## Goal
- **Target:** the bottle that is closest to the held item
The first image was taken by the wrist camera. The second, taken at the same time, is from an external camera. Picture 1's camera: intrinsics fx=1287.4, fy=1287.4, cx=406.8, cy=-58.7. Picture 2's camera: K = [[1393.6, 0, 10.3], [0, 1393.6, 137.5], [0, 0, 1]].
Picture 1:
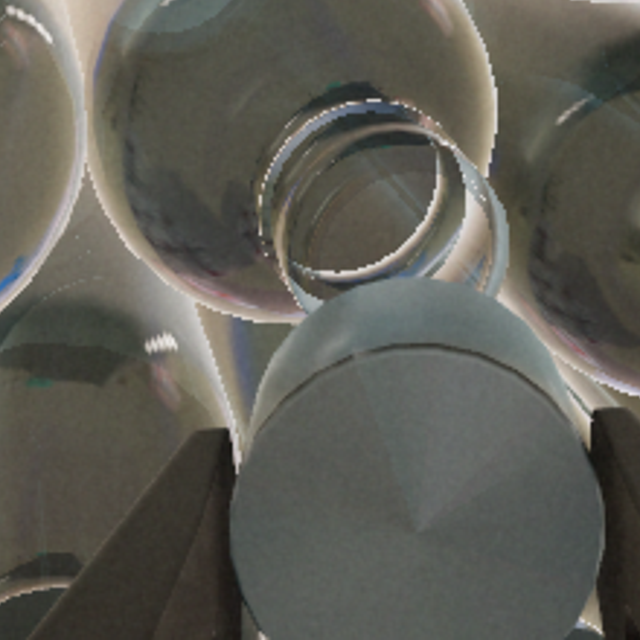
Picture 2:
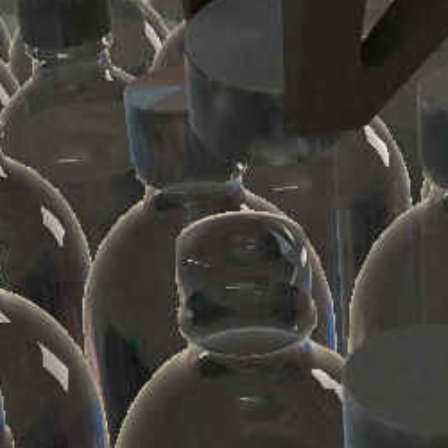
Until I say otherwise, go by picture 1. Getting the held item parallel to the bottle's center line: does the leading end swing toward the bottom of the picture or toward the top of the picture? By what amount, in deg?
up, 7 degrees

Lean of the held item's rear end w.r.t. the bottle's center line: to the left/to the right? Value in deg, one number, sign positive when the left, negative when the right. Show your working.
Leading end at (412, 436)
10 mm back along its center line: (415, 489)
If it were straight, that would be at (450, 500)
The difference has a component of 33.8 px to the left
At about 12.17 px/mm, that's 33.8 / 12.17 = 2.8 mm
Its rear end leans asin(2.8 / 10) = 16° that way, so its leading end points to the right
Answer: 16

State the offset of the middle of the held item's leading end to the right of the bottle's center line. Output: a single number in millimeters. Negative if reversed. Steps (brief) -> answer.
Leading end at (412, 436), bottle at (407, 259)
Gap along the axis ≈ 29.2 mm
Pushed straight on, it lands at (331, 297)
Its miss has a component of 77.2 px to the left
Scale that way ≈ 8.91 px/mm
Offset = 77.2 / 8.91 = 8.7 mm
Answer: -8.7

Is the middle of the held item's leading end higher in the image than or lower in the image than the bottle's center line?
lower
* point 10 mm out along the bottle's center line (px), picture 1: (436, 297)
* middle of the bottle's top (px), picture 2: (240, 240)
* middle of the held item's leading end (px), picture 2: (269, 110)
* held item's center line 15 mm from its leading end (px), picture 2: (267, 43)
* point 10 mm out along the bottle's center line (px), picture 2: (236, 193)
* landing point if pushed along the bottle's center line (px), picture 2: (279, 254)
